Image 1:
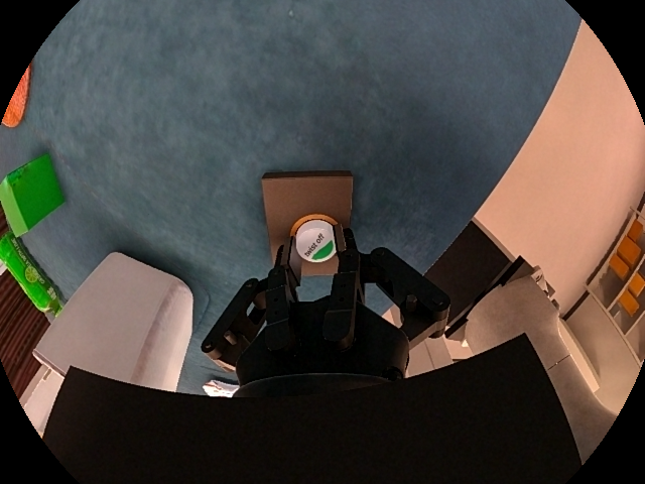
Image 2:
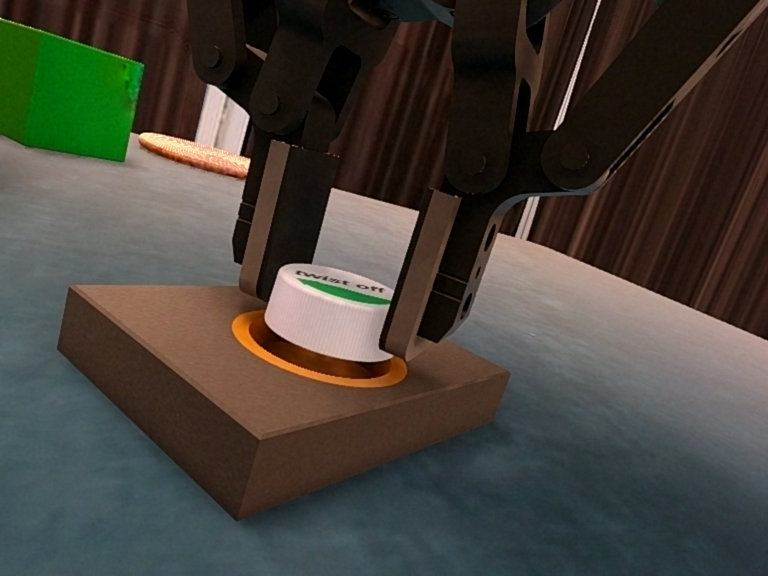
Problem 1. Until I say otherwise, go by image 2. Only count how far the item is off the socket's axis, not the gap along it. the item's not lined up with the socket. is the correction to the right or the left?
to the left
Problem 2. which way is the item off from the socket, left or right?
right
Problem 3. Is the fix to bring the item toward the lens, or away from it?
Toward the lens, 1.5 mm.
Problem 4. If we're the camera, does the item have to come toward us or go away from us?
toward us
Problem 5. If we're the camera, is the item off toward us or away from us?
away from us
